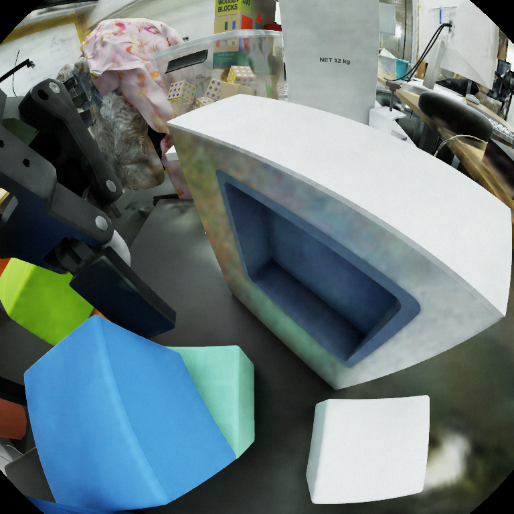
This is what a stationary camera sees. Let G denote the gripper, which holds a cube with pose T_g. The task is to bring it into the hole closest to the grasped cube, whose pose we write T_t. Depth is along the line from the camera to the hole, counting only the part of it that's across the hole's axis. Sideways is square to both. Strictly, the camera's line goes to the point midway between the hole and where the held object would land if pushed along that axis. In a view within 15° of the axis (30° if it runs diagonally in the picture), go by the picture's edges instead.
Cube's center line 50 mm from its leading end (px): [92, 439]

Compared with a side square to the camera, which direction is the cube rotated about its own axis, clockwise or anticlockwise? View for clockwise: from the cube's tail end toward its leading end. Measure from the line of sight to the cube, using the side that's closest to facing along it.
Anticlockwise
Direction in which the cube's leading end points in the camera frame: [0.83, -0.55, 0.13]

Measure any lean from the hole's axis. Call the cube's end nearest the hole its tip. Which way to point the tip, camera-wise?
Away from the camera.

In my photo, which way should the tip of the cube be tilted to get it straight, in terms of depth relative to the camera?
Away from the camera
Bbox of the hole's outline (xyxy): [223, 179, 410, 362]

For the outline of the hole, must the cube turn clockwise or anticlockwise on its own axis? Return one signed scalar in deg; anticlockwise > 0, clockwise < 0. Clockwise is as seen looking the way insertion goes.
-1

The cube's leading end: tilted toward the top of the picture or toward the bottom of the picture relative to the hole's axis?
Down
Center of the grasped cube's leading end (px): [173, 403]
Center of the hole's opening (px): [295, 286]
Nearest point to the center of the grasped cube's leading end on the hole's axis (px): [162, 399]

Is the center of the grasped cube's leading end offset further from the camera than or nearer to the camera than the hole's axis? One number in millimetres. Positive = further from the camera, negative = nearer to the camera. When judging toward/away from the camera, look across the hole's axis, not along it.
6.6

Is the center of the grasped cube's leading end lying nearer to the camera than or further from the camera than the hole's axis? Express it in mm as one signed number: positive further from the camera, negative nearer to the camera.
6.6
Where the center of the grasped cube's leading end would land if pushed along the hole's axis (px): [297, 298]
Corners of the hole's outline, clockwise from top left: [223, 179], [410, 308], [344, 362], [247, 276]
